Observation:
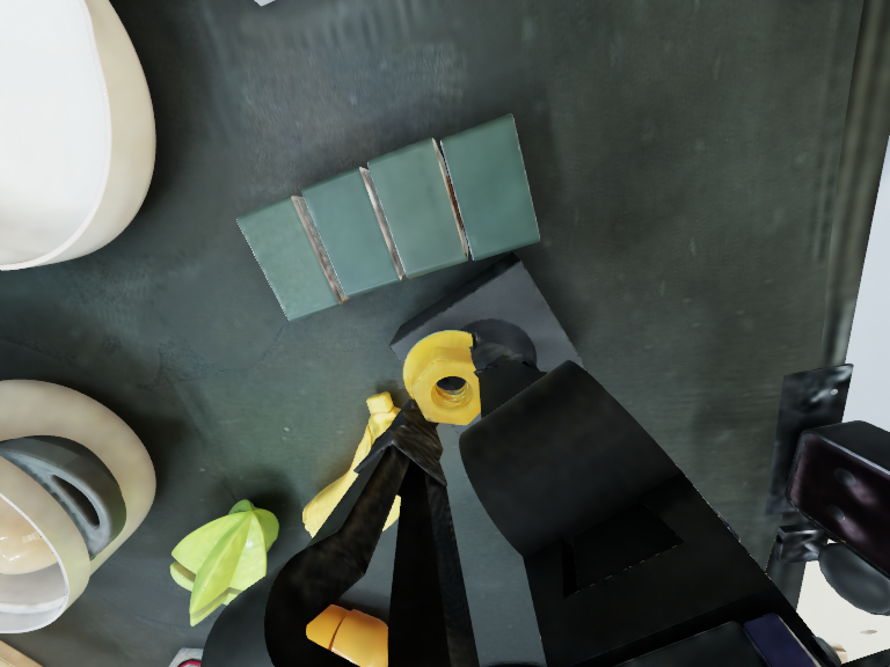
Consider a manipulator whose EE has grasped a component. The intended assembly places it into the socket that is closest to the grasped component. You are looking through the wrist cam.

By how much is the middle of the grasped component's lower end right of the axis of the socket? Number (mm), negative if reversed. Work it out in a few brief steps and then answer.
Leading end at (451, 374), socket at (489, 362)
Gap along the axis ≈ 12.5 mm
Pushed straight in, it lands at (452, 359)
Its miss has a component of 37.2 px left
Scale that way ≈ 2.57 px/mm
Offset = 37.2 / 2.57 = 14.5 mm
So: -14.5
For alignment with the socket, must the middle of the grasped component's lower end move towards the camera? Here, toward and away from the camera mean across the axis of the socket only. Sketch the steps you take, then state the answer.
Leading end at (451, 374), socket at (489, 362)
Gap along the axis ≈ 12.5 mm
Pushed straight in, it lands at (452, 359)
Its miss has a component of 3.7 px towards the camera
Scale that way ≈ 2.33 px/mm
Offset = 3.7 / 2.33 = 1.6 mm
So: no
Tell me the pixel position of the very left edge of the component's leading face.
(403, 376)
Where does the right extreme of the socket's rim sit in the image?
(537, 362)
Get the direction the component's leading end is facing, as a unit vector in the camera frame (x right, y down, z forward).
[-0.01, -0.40, 0.92]
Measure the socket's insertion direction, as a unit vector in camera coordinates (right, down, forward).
[0.06, -0.35, 0.94]
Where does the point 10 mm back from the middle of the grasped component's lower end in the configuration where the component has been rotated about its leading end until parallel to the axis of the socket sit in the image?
(449, 388)
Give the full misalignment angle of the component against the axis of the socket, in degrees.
5
